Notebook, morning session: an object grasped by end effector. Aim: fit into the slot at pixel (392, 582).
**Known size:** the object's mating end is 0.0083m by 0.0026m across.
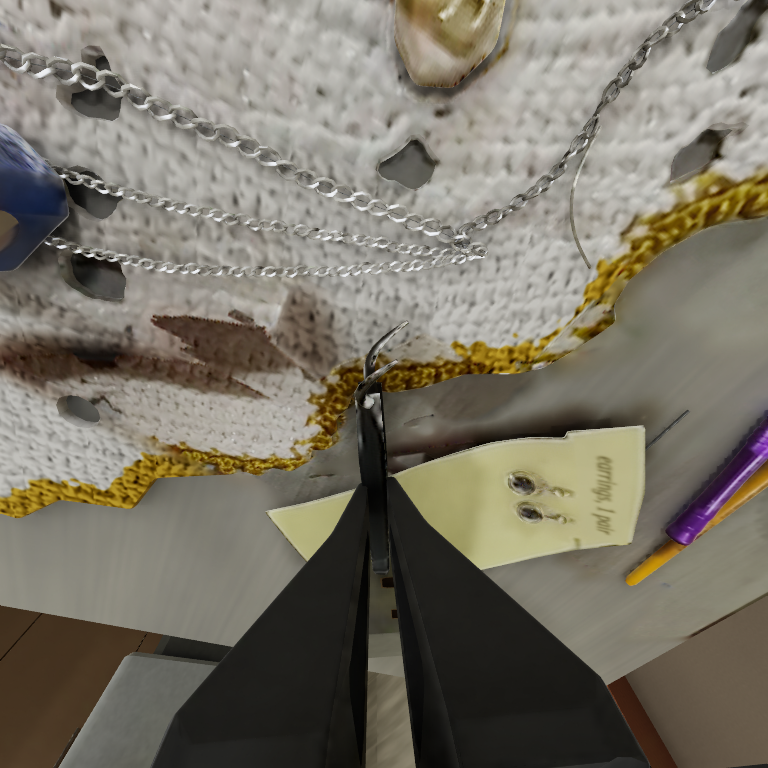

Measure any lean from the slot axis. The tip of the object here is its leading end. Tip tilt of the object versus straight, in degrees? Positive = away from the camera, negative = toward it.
+7°
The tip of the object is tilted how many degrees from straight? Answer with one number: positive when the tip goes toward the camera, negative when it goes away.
-7°
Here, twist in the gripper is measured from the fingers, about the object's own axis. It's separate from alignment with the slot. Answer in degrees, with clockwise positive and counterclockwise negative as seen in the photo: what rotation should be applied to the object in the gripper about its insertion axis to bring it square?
-8°
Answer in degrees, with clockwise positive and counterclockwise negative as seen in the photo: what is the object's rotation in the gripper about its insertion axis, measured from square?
+8°
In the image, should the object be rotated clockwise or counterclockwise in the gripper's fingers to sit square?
counterclockwise
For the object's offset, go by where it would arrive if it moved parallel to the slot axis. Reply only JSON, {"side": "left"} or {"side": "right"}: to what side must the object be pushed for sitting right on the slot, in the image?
{"side": "right"}
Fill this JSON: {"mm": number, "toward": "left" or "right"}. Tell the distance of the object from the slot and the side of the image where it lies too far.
{"mm": 5.9, "toward": "left"}
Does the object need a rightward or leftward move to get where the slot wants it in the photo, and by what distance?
Rightward, 5.9 mm
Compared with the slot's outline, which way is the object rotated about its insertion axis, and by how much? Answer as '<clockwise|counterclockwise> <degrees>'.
clockwise 8
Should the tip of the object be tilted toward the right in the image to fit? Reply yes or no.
no
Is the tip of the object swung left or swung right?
It's swung right.
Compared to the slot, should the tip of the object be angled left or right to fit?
Left.
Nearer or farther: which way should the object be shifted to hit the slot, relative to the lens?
Farther
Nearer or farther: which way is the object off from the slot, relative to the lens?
Nearer
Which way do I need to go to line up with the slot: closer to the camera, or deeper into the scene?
Deeper into the scene.
